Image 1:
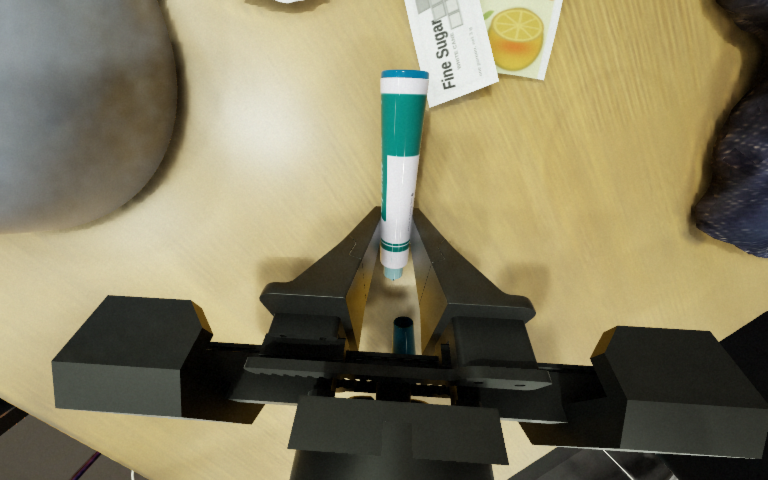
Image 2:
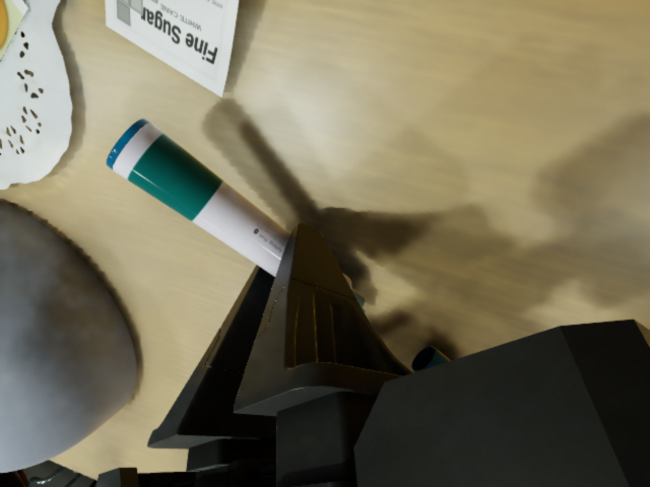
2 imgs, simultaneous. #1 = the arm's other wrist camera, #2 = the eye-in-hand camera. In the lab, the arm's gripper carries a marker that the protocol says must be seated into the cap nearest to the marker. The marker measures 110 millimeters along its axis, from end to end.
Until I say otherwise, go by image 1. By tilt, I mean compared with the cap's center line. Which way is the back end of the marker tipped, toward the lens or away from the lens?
Toward the lens
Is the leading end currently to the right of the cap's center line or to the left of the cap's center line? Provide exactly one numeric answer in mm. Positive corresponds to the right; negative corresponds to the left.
-6.2
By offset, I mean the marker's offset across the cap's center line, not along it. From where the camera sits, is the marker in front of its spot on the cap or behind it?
behind
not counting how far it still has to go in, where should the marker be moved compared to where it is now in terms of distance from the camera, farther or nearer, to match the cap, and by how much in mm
nearer, 1.7 mm
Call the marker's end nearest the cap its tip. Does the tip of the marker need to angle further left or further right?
Further right
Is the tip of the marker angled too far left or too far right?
Too far left
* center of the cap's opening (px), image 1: (403, 322)
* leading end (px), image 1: (392, 280)
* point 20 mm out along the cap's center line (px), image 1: (402, 295)
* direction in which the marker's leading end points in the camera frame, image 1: [-0.03, 0.86, 0.52]
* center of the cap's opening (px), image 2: (423, 358)
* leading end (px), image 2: (364, 314)
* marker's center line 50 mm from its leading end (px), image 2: (271, 247)
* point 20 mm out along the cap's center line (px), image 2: (389, 327)
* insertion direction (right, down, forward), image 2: [0.72, 0.69, 0.10]
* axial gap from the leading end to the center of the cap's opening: 30.0 mm
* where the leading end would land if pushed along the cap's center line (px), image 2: (413, 360)
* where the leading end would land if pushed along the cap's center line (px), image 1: (394, 320)
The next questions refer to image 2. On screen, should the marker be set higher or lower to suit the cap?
higher
